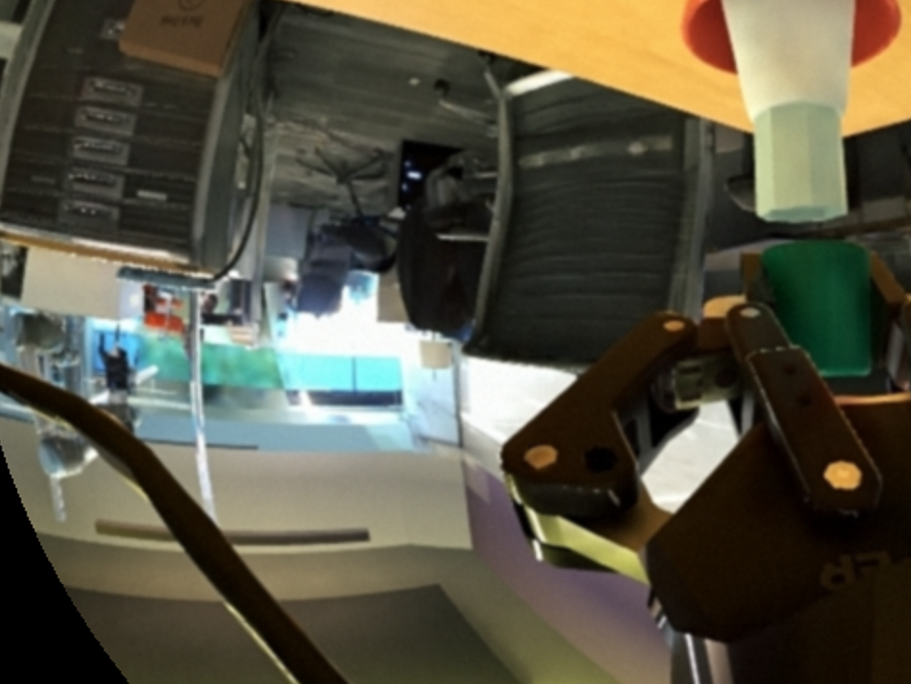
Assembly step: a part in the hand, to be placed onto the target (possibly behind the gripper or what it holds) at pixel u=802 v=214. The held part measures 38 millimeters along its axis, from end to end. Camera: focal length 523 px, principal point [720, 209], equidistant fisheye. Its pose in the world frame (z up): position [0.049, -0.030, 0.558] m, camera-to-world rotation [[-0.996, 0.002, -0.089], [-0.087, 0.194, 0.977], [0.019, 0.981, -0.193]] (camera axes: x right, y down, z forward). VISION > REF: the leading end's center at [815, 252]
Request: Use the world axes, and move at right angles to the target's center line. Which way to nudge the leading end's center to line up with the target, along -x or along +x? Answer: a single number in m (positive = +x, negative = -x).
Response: 0.0033
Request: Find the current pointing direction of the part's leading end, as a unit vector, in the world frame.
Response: [-0.06, 0.12, -0.99]
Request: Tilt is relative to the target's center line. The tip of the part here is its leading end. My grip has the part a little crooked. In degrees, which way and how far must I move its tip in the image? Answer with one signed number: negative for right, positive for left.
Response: 2°
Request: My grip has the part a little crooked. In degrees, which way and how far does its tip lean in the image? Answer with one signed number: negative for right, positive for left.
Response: -2°
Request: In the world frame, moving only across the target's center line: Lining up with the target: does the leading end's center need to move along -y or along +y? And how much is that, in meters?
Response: 0.0012 m +y
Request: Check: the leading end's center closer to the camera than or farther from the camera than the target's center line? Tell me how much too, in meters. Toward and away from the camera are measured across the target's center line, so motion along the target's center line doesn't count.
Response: Can't tell exactly from this view: somewhere between 0.0050 m closer and 0.0100 m farther. I'd look again from closer, or from another side.
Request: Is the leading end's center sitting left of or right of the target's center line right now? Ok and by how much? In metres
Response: 0.0035 m right
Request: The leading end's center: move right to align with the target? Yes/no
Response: no
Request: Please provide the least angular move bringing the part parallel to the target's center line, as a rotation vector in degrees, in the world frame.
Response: [-7, -4, 0]
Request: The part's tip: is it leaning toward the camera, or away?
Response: away
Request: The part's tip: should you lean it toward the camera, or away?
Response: toward
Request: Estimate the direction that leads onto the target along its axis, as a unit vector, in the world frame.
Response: [0.00, 0.00, -1.00]
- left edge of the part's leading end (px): [760, 252]
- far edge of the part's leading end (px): [815, 263]
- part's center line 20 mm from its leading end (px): [815, 315]
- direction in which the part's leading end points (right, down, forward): [0.03, -0.95, 0.31]
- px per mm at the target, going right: 3.1
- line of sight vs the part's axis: 77 deg
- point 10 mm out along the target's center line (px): [804, 246]
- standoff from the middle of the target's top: 0.0121 m
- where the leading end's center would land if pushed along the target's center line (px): [813, 213]
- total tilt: 8 deg
